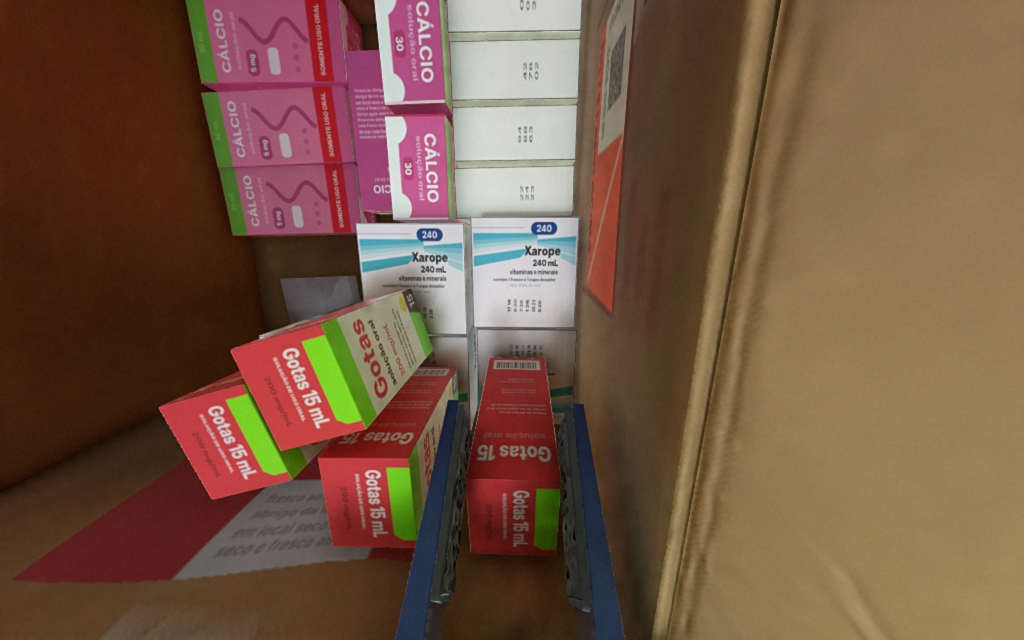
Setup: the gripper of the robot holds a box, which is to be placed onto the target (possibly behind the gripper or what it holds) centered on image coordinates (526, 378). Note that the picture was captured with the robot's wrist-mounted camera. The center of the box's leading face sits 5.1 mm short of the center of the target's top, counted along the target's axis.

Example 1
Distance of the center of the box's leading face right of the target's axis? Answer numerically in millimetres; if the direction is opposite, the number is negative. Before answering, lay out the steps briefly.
Leading end at (516, 385), target at (526, 378)
Gap along the axis ≈ 5.1 mm
Pushed straight on, it lands at (516, 382)
Its miss has a component of 9.1 px left
Scale that way ≈ 1.58 px/mm
Offset = 9.1 / 1.58 = 5.8 mm
=> -5.8
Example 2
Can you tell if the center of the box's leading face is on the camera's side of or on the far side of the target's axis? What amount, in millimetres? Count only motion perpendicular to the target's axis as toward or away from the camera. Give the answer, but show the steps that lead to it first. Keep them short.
Leading end at (516, 385), target at (526, 378)
Gap along the axis ≈ 5.1 mm
Pushed straight on, it lands at (516, 382)
Its miss has a component of 3.4 px away from the camera
Scale that way ≈ 1.47 px/mm
Offset = 3.4 / 1.47 = 2.3 mm
=> 2.3 mm to the far side
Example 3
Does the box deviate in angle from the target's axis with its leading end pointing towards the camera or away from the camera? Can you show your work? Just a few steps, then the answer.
If it were straight, the box would be seen about 25° from end-on
It's seen about 33° from end-on
Its rear end leans 33 - 25 = 8° away from the camera, so its leading end points towards the camera
=> towards
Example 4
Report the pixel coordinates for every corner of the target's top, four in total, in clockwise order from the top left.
(475, 328), (577, 329), (572, 425), (478, 424)
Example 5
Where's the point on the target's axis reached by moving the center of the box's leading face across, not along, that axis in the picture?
(526, 382)
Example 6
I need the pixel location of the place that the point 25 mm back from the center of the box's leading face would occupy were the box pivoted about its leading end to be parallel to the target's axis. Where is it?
(516, 405)
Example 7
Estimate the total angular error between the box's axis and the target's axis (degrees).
9
